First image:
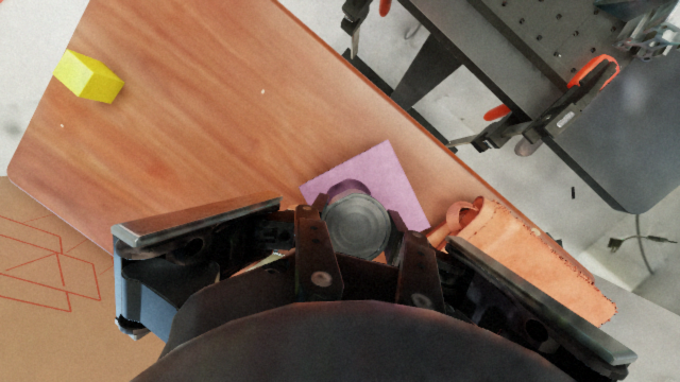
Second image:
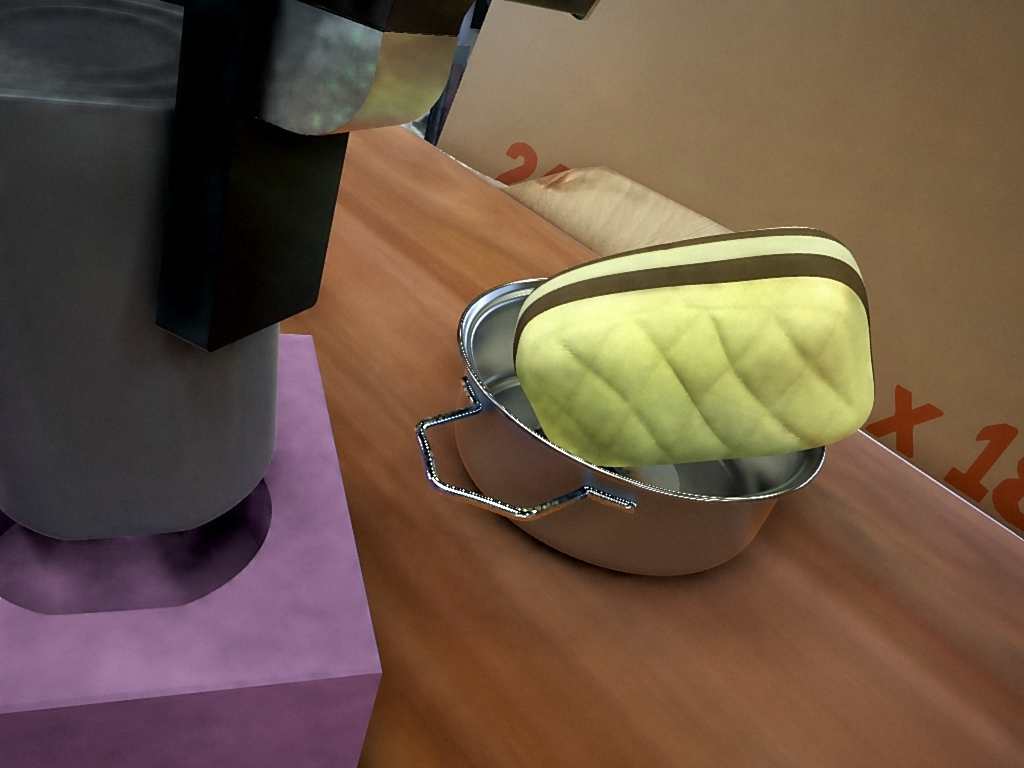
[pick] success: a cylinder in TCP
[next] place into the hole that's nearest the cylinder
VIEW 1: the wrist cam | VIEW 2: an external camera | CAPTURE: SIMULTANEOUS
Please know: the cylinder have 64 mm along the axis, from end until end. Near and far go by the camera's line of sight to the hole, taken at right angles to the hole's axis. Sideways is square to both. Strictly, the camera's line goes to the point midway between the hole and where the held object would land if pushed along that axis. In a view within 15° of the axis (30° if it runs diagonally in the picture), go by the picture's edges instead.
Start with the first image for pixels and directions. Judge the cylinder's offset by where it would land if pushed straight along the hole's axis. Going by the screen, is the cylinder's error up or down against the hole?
The error is down on the screen.

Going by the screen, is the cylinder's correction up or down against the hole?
The correction is up on the screen.

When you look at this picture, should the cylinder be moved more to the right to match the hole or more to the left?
left

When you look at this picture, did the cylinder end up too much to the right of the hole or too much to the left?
right

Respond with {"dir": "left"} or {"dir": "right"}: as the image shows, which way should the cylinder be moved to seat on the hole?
{"dir": "left"}

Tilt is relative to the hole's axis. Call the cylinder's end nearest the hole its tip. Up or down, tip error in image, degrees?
Down 6°

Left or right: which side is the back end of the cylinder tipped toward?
Right

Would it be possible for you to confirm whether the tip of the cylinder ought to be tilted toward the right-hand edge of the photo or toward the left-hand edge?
It ought to be tilted toward the right-hand edge.
